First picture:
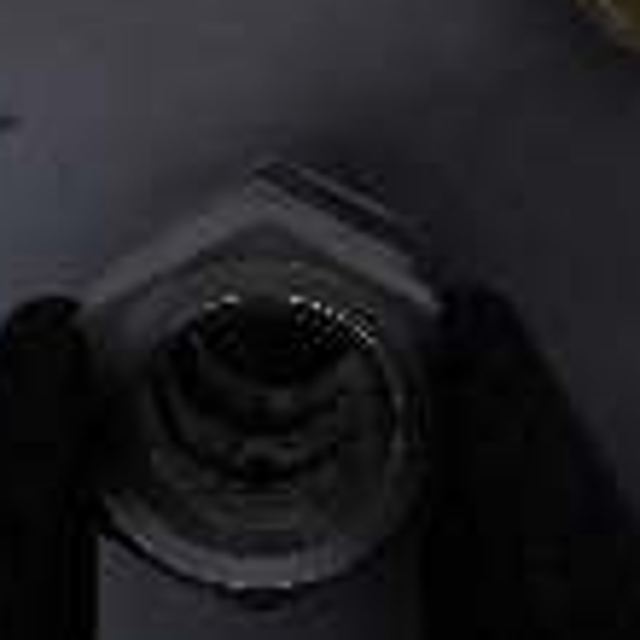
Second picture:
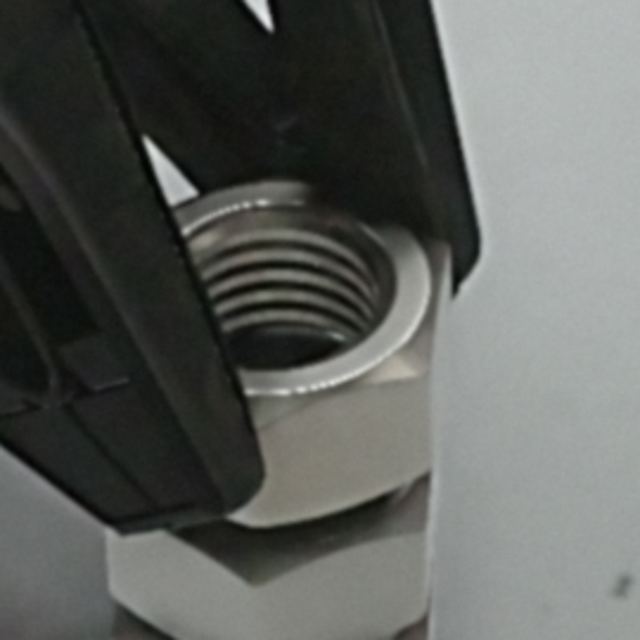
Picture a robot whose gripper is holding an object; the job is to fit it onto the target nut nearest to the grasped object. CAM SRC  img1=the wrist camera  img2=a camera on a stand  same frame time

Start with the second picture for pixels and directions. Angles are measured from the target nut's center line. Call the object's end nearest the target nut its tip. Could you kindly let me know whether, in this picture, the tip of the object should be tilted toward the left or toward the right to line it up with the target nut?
The tip should be tilted toward the left.
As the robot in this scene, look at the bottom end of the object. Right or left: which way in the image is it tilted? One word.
right
